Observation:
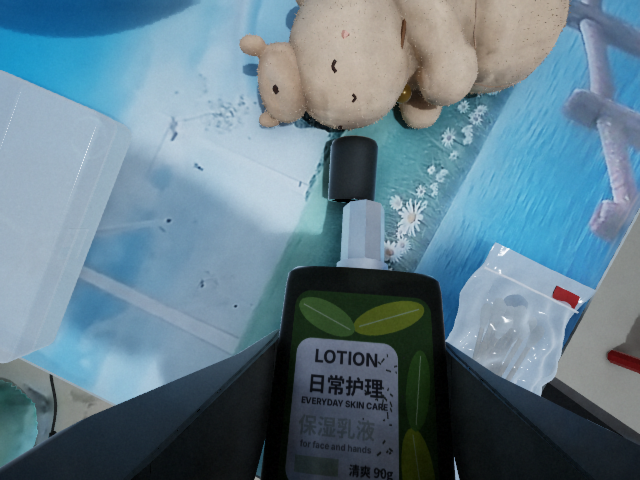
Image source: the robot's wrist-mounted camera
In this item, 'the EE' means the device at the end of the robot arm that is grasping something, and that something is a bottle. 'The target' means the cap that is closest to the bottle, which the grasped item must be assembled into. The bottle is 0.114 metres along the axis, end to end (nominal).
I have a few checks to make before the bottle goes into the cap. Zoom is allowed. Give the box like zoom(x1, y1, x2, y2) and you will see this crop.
zoom(240, 150, 440, 350)
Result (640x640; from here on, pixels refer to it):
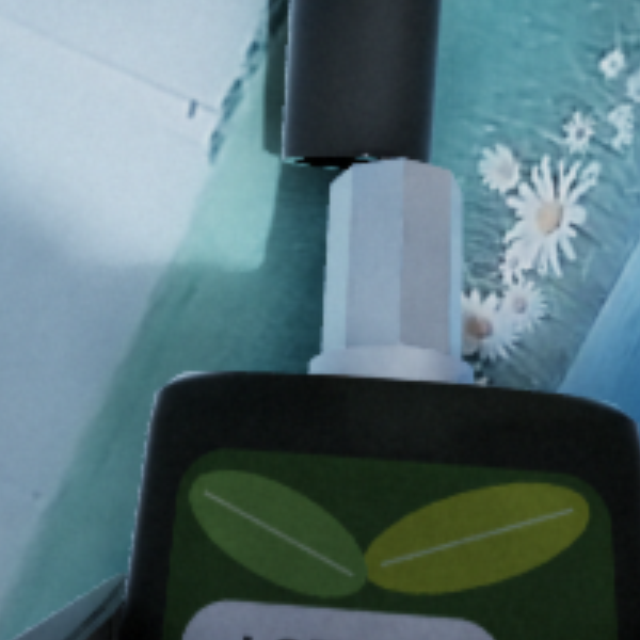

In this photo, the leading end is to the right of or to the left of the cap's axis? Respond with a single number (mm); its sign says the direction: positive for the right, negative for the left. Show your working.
Leading end at (395,188), cap at (355,164)
Gap along the axis ≈ 4.0 mm
Pushed straight in, it lands at (397,156)
Its miss has a component of 41.5 px to the right
Scale that way ≈ 7.46 px/mm
Offset = 41.5 / 7.46 = 5.6 mm
Answer: 5.6

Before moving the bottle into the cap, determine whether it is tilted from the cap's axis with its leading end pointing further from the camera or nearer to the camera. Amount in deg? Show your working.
If it were straight, the bottle would be seen about 86° from end-on
It's seen about 64° from end-on
Its tail end leans 86 - 64 = 22° nearer to the camera, so its leading end points further from the camera
Answer: further, 22°

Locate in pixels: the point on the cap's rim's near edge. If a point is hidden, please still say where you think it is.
(354,158)

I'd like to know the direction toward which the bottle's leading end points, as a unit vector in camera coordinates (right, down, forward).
[0.08, -0.94, 0.33]

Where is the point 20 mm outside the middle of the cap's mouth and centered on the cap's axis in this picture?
(347,304)
